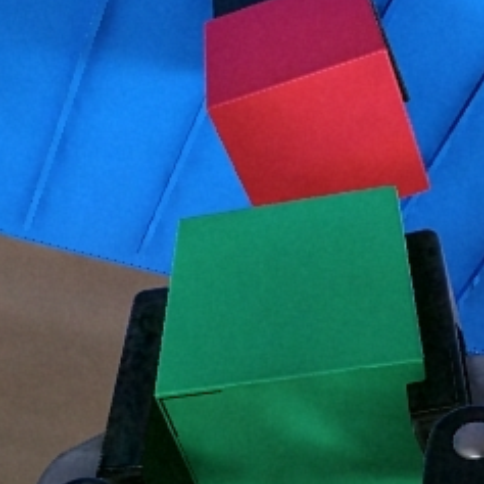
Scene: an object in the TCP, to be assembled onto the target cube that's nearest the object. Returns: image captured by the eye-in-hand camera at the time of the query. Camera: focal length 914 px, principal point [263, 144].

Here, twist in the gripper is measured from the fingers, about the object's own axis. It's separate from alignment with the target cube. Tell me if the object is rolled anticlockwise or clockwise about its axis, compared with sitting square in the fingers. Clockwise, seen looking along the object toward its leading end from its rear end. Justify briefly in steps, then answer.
Across its leading end, its midline runs from [205, 293] to [409, 263]
Square in the fingers, that would run from [209, 301] to [407, 254]
So it's rolled about 7° clockwise
Answer: Clockwise

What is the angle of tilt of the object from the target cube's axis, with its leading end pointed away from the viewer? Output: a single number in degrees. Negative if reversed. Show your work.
If it were straight, the object would be seen about 44° from end-on
It's seen about 45° from end-on
Its rear end leans 45 - 44 = 1° away from the viewer, so its leading end points toward the viewer
Answer: -1

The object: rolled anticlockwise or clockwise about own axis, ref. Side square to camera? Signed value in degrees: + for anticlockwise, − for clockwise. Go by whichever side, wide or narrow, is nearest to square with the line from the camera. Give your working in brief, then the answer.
Across its leading end, its midline runs from [205, 293] to [409, 263]
Square to the camera, that would run from [202, 280] to [410, 276]
So it's rolled about 10° anticlockwise
Answer: 10

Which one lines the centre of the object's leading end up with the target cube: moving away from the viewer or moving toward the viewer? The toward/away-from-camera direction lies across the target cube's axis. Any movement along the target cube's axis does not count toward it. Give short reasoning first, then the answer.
Leading end at [306, 278], target cube at [323, 151]
Gap along the axis ≈ 30.7 mm
Pushed straight on, it lands at [289, 170]
Its miss has a component of 13.1 px away from the viewer
Scale that way ≈ 4.11 px/mm
Offset = 13.1 / 4.11 = 3.2 mm
Answer: Toward

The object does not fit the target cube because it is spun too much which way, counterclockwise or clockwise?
clockwise

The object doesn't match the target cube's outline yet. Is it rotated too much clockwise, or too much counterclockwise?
It's rotated too much clockwise.

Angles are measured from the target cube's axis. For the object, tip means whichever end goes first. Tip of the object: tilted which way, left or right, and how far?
5° to the right

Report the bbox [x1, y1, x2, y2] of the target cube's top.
[204, 46, 432, 242]

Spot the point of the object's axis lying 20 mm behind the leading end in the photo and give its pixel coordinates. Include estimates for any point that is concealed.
[308, 372]

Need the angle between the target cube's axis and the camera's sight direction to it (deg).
36

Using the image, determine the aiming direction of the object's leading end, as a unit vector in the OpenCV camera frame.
[0.02, -0.60, 0.80]

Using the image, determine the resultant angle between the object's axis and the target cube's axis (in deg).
5
